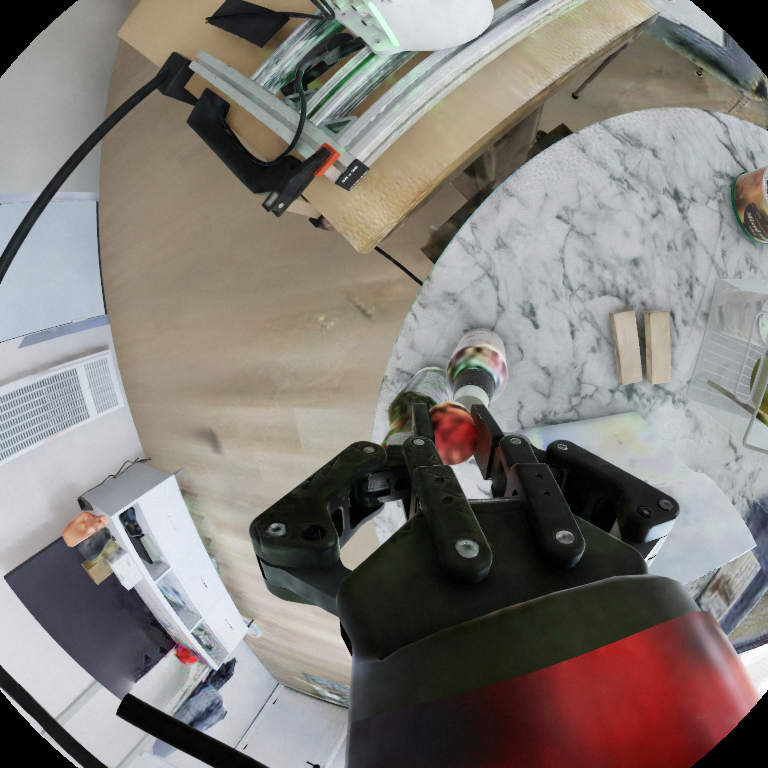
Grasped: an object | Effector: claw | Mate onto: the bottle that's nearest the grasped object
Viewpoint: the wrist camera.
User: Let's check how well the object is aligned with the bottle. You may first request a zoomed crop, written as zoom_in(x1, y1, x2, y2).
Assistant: zoom_in(400, 370, 510, 480)
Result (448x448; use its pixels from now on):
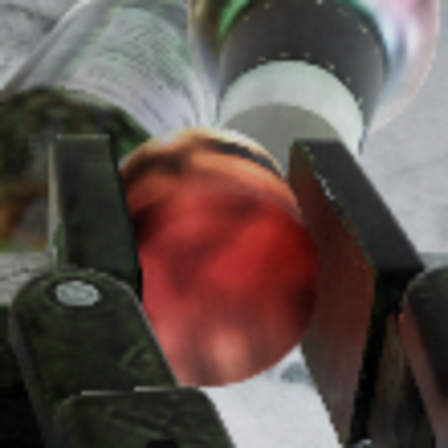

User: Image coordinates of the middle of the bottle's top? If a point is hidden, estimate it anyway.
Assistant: [279, 175]

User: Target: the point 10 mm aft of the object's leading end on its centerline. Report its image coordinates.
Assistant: [206, 255]

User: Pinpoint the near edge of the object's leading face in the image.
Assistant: [218, 126]

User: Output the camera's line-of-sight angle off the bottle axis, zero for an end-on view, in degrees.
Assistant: 22.5

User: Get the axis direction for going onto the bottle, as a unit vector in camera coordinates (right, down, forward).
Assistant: [0.31, -0.29, 0.90]

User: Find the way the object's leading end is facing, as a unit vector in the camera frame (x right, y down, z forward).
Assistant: [0.02, -0.31, 0.95]

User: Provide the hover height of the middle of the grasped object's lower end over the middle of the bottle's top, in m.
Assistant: 0.022

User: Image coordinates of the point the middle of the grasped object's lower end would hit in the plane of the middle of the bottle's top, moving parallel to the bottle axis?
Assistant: [216, 155]

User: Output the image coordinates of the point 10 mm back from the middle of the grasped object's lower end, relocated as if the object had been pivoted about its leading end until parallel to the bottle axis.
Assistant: [181, 253]

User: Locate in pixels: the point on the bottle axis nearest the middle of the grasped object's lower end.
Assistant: [263, 242]

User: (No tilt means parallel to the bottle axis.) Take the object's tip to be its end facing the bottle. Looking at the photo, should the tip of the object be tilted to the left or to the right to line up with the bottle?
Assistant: To the right.

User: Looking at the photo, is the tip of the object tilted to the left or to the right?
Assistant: To the left.

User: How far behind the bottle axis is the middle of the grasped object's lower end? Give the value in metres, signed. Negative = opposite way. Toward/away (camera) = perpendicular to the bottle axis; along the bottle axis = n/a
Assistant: 0.000

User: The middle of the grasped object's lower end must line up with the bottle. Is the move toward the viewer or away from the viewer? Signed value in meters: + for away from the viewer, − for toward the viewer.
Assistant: 0.000
